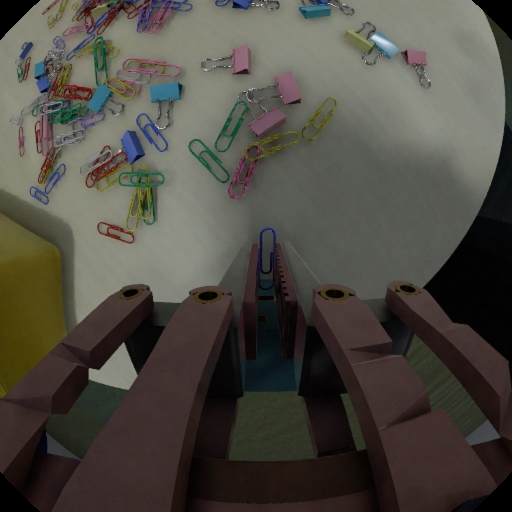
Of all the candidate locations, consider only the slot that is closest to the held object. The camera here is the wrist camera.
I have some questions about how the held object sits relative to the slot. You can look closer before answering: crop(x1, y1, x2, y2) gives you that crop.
crop(220, 210, 320, 310)
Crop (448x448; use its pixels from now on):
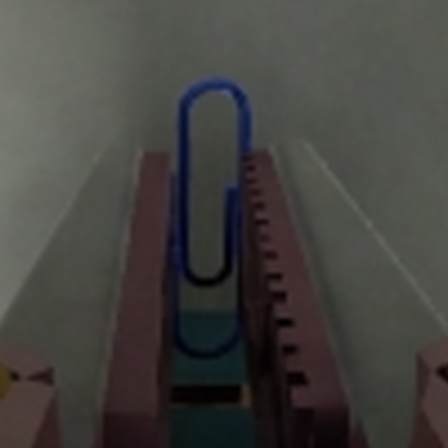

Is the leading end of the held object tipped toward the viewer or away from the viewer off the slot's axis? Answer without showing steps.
Away

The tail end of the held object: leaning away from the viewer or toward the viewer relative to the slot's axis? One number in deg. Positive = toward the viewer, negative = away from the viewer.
10

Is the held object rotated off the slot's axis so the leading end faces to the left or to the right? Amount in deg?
0 deg

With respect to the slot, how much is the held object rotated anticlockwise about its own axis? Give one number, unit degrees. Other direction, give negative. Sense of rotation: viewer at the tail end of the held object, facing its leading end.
9

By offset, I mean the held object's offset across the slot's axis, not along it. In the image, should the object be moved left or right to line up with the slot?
Left

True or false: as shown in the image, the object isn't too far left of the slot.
True

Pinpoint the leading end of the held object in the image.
x=207, y=358

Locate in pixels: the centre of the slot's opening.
x=187, y=394

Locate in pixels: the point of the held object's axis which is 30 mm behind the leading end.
x=206, y=112

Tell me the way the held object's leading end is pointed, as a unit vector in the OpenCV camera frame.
[0.02, 0.90, 0.44]

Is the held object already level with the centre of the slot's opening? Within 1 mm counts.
No

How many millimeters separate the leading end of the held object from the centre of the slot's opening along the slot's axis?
5 mm

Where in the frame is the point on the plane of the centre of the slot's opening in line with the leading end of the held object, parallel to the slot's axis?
x=207, y=394

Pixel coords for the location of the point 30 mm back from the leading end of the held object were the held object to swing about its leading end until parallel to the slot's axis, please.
x=208, y=99
